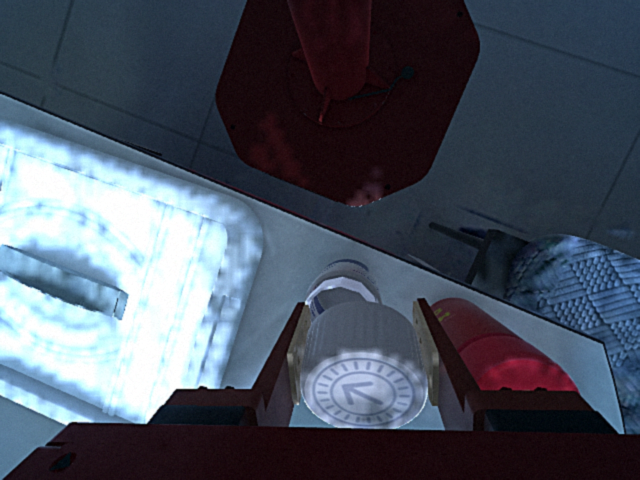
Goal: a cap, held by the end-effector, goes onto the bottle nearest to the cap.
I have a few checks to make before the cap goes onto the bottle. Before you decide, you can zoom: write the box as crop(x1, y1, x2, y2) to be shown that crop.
crop(210, 210, 460, 460)
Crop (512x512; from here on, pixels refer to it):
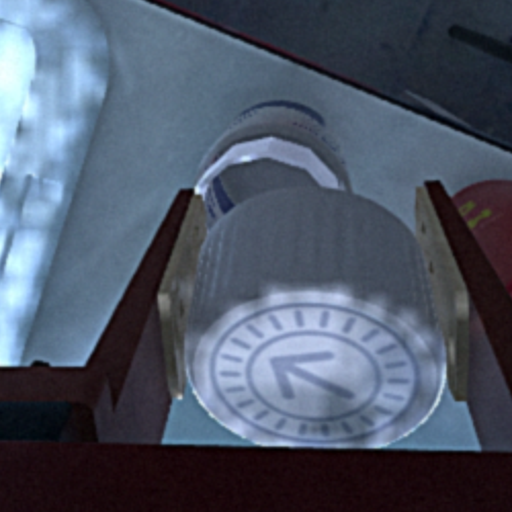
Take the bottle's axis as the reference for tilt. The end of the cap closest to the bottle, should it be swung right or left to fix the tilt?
It should be swung right.
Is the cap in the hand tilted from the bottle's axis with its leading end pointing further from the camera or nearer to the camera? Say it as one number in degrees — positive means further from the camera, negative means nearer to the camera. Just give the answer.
-23
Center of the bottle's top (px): (264, 233)
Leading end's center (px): (310, 276)
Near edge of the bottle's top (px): (273, 152)
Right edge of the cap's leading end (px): (425, 288)
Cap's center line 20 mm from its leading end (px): (312, 359)
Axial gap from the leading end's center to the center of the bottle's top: 23.7 mm
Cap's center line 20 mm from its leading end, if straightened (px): (310, 320)
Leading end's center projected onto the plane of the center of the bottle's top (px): (310, 238)
